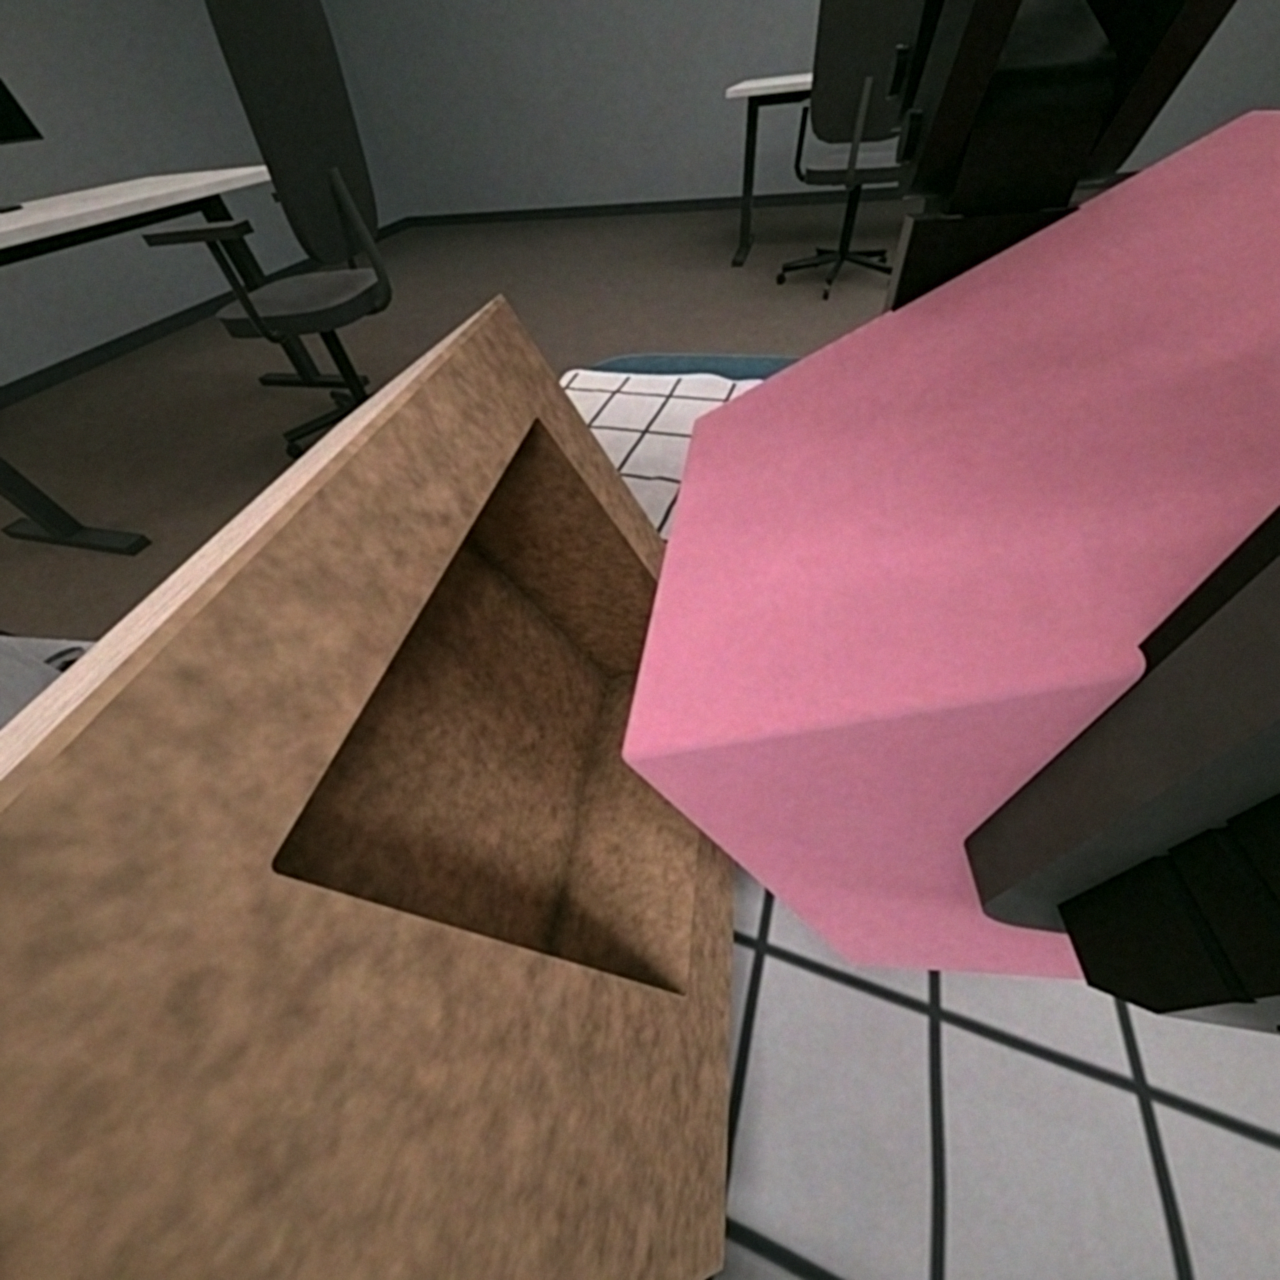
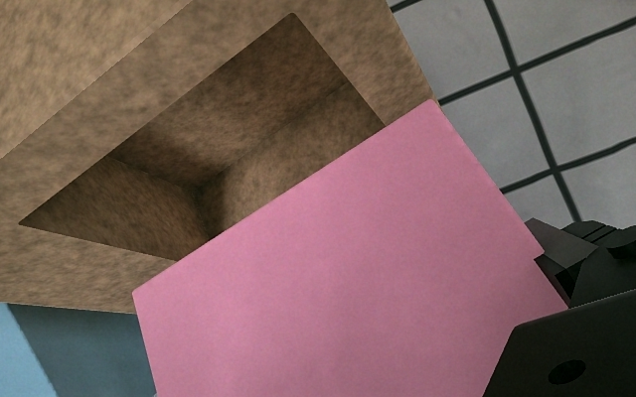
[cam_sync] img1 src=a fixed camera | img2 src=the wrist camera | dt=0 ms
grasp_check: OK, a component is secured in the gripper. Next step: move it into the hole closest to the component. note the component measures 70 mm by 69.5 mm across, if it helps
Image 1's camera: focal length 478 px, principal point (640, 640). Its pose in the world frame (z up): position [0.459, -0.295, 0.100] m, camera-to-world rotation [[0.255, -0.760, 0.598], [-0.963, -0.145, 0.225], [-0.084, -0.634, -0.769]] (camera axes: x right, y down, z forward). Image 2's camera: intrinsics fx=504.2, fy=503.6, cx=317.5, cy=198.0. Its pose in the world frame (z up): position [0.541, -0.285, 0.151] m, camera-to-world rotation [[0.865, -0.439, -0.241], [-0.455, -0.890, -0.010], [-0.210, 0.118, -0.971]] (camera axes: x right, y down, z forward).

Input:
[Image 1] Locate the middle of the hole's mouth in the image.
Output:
(611, 705)

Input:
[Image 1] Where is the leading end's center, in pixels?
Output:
(767, 679)

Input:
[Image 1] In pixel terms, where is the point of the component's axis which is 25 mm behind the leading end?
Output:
(928, 642)

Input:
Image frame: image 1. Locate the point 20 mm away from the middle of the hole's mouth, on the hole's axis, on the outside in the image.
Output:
(724, 685)

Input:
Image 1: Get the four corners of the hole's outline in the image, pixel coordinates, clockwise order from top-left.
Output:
(537, 415), (712, 658), (686, 997), (265, 870)

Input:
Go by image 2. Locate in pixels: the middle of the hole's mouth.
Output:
(245, 181)

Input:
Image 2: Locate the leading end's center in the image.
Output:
(336, 245)

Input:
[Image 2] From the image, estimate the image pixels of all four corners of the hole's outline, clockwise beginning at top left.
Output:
(16, 224), (292, 10), (406, 151), (220, 271)

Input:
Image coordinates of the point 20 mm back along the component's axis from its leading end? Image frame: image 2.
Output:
(372, 317)

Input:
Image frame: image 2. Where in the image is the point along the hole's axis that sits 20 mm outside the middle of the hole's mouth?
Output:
(273, 250)

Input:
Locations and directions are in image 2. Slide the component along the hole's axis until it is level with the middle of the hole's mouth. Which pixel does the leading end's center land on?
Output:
(303, 176)

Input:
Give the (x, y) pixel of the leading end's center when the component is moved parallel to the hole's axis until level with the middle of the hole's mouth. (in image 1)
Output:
(660, 698)

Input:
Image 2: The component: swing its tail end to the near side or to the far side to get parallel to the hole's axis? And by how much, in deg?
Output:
far side, 3°

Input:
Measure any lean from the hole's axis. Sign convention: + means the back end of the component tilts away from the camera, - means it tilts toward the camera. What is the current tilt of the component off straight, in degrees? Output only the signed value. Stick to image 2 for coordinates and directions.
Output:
-3

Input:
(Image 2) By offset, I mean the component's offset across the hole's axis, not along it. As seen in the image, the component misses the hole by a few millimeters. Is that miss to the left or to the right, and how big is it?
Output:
To the right, 14 mm

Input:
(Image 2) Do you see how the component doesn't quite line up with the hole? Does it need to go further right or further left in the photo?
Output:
It needs to go further left.

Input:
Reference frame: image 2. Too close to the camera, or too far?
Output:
Too far.

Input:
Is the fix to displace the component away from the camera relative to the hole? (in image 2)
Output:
No

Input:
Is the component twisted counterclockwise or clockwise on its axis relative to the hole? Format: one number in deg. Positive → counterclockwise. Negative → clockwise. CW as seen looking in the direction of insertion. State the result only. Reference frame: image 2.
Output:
-4

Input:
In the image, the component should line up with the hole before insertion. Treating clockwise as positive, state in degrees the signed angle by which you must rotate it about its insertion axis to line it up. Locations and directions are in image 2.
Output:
-4°
